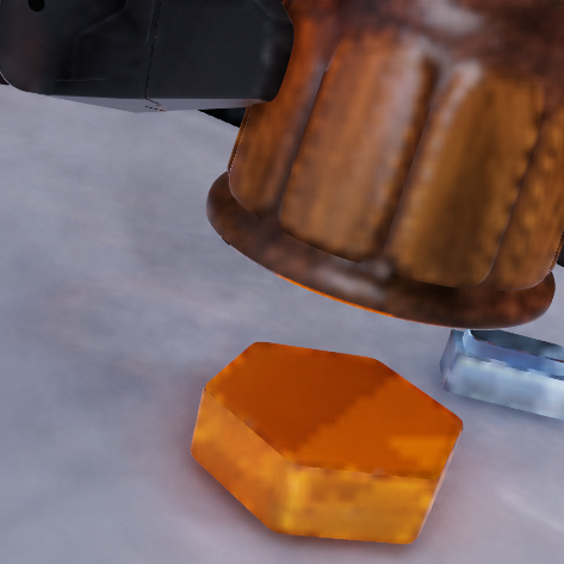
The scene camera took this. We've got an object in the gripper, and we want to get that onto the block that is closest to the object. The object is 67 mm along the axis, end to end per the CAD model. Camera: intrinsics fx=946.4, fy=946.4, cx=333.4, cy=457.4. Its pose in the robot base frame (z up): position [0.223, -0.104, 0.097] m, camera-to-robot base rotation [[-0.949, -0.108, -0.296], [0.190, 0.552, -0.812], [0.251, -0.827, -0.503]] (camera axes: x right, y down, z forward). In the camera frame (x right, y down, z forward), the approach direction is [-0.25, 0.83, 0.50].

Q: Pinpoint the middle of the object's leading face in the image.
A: (379, 252)

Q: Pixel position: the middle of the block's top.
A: (339, 403)

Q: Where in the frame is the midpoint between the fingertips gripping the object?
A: (457, 111)

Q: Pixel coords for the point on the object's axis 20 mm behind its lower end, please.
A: (414, 140)

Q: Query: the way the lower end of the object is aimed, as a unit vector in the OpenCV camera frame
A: [-0.26, 0.82, 0.50]

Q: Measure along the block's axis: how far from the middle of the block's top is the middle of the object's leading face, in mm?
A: 29.3 mm

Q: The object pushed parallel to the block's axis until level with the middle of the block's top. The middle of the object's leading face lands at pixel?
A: (338, 394)

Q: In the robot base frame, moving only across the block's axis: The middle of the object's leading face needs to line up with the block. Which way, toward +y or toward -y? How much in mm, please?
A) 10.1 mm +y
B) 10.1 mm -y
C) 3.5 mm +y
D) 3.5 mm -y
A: C

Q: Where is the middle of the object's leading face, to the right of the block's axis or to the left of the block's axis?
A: Left

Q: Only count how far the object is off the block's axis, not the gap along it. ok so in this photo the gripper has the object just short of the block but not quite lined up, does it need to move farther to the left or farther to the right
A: farther to the right

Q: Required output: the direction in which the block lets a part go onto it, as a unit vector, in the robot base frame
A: [0.00, 0.00, -1.00]

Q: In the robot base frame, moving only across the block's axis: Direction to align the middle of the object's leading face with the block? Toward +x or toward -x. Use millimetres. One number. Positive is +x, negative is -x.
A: 0.4

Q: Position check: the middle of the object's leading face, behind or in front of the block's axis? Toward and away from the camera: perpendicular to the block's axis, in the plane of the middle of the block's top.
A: Behind

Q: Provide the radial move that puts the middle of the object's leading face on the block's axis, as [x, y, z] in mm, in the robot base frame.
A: [0.4, 3.5, 0.0]
